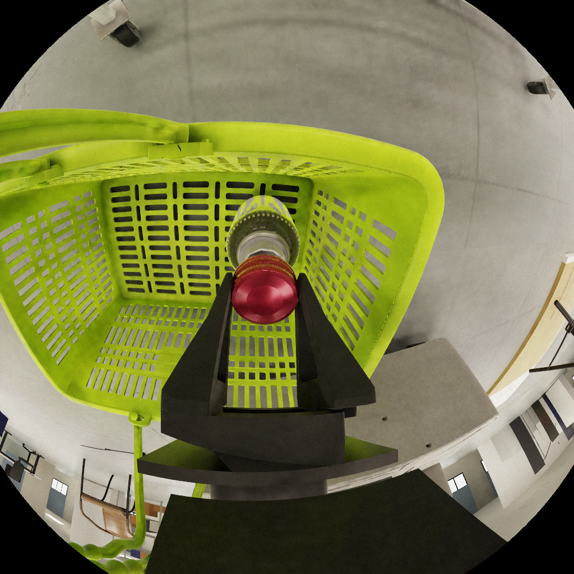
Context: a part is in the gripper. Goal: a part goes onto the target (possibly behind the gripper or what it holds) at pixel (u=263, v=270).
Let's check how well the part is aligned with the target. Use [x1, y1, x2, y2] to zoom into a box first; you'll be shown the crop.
[210, 220, 310, 320]
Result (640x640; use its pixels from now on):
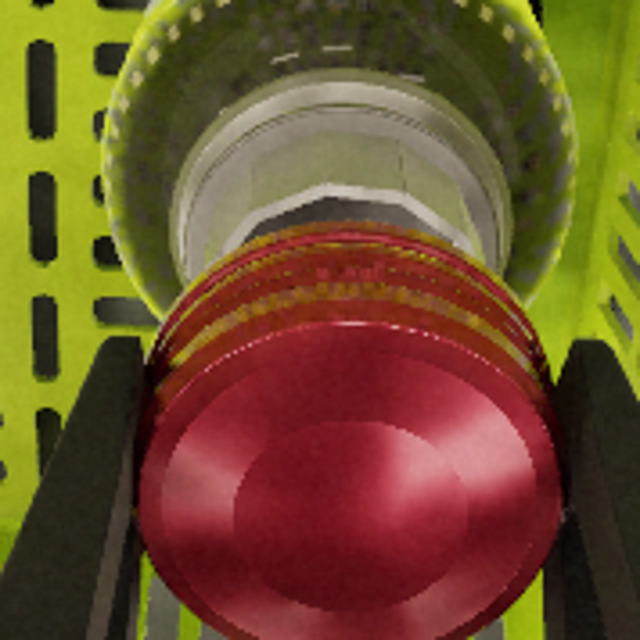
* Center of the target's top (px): [344, 320]
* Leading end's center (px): [345, 397]
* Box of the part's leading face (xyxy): [145, 213, 547, 557]
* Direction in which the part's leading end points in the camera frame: [-0.11, -0.54, 0.84]
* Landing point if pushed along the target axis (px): [341, 284]
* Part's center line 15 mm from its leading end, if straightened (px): [349, 485]
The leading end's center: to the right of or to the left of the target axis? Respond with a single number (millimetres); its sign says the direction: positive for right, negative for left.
-0.2
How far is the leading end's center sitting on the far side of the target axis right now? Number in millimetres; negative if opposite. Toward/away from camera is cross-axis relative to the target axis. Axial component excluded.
-4.6
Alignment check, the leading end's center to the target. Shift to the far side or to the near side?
Far side
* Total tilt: 0.3 degrees
